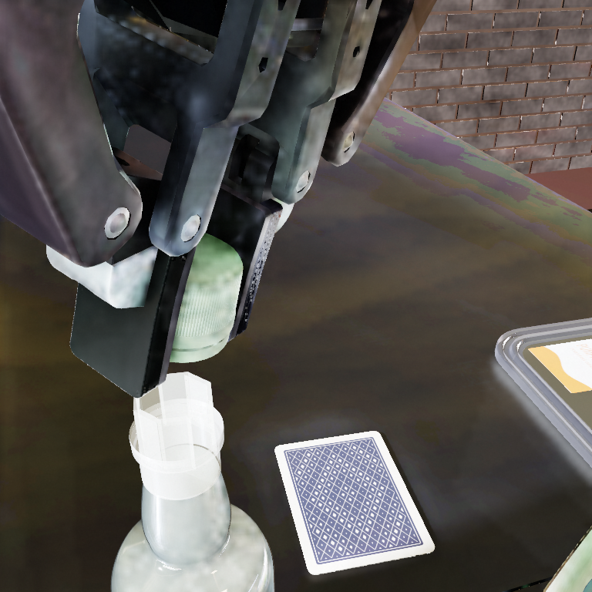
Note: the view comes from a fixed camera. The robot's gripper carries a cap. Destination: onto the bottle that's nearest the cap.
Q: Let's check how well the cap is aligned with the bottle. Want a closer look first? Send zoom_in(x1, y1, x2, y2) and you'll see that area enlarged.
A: zoom_in(80, 240, 310, 470)
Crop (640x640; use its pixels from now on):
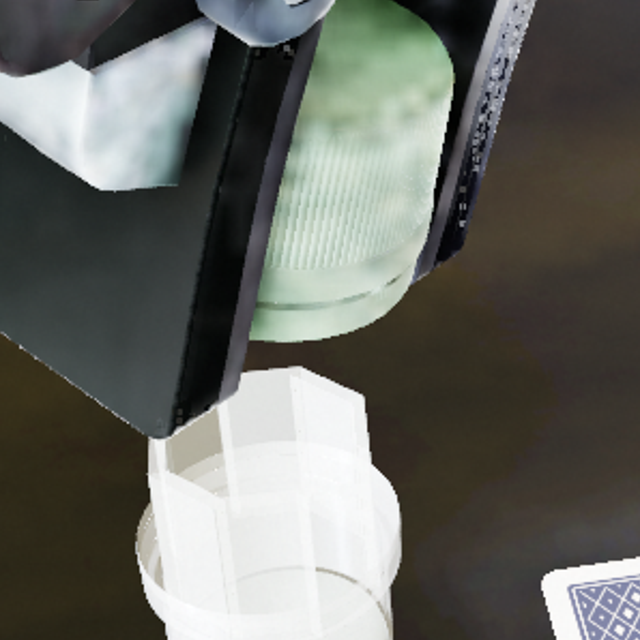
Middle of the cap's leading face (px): (264, 246)
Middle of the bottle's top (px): (258, 434)
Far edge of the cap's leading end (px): (256, 160)
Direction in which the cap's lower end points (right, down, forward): [-0.22, 0.82, 0.53]
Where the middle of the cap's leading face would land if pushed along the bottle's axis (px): (286, 452)
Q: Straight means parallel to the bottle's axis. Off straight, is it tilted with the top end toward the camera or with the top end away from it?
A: Top toward
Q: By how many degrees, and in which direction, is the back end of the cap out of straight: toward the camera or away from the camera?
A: 5°, toward the camera
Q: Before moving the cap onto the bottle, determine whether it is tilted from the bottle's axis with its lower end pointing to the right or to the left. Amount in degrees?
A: Left, 12°
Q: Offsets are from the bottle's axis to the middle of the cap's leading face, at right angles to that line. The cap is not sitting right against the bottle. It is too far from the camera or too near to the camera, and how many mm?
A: Too near to the camera, by 3.2 mm.
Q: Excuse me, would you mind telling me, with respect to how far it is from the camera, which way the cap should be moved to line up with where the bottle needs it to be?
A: Farther from the camera
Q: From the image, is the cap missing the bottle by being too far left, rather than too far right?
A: No
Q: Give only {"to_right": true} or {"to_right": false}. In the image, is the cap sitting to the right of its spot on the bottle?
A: {"to_right": true}
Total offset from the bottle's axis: 3.9 mm
